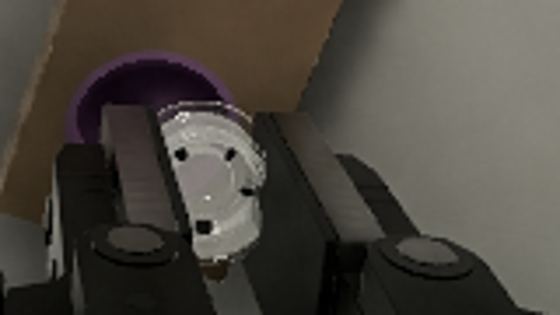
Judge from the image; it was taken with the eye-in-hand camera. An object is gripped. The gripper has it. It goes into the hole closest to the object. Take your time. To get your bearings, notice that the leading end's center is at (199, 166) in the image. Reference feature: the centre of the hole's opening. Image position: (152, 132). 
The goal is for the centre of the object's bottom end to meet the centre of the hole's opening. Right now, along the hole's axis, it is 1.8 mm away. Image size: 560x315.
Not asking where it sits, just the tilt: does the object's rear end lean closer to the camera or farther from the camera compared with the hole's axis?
closer
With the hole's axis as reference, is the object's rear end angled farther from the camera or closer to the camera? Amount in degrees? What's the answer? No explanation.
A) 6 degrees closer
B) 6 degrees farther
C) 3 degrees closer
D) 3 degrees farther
A
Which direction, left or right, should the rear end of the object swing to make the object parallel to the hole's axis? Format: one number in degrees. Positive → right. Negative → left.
-1
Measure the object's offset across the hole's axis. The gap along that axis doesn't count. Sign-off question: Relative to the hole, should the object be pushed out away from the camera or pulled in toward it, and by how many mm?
In toward the camera, 5 mm
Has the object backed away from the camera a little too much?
Yes
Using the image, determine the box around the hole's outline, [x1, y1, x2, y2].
[74, 59, 231, 202]
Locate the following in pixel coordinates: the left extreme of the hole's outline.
(74, 140)
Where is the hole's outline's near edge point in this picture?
(142, 60)
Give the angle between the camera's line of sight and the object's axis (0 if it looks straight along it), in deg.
20 degrees
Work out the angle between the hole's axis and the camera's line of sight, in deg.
25 degrees
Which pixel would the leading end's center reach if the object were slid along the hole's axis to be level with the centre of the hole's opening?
(198, 160)
